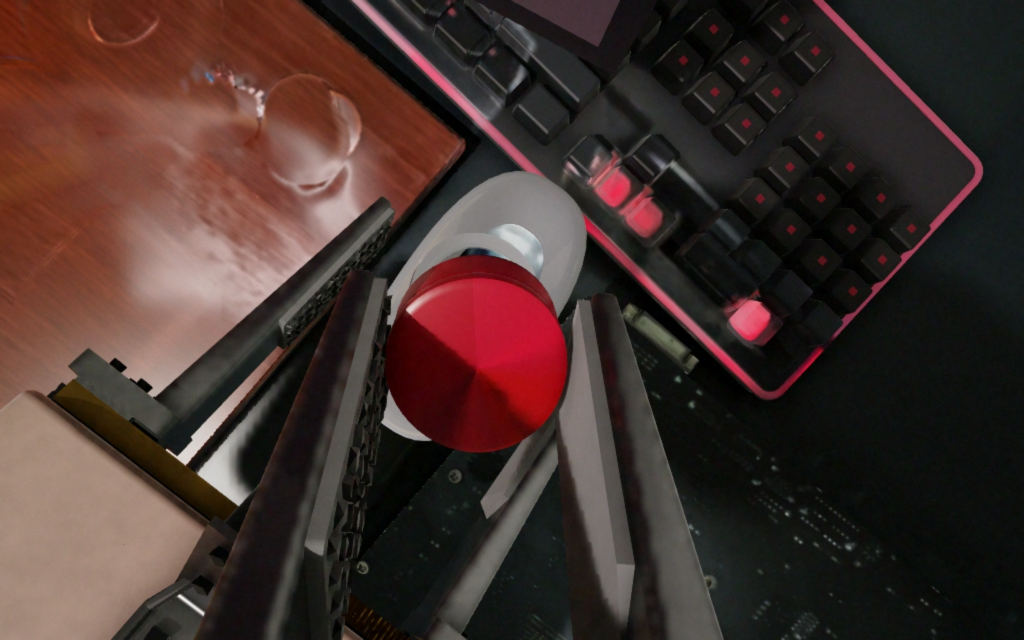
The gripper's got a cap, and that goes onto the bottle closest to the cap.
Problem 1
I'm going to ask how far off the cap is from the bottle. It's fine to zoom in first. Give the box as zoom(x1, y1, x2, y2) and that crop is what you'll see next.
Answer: zoom(310, 130, 670, 490)
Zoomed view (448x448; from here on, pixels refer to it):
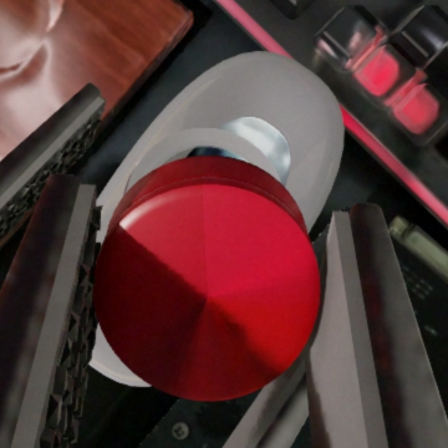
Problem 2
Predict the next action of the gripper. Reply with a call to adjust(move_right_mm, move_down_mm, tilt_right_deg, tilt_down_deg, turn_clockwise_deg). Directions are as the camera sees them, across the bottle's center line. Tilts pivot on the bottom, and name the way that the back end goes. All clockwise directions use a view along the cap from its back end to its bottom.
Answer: adjust(-0.4, -7.4, 1, -16, 0)
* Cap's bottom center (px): (208, 256)
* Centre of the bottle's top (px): (205, 208)
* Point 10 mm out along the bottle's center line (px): (206, 205)
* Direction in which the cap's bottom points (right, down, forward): [-0.05, -0.27, 0.96]
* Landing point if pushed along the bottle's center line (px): (207, 255)
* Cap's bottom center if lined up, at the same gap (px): (205, 206)
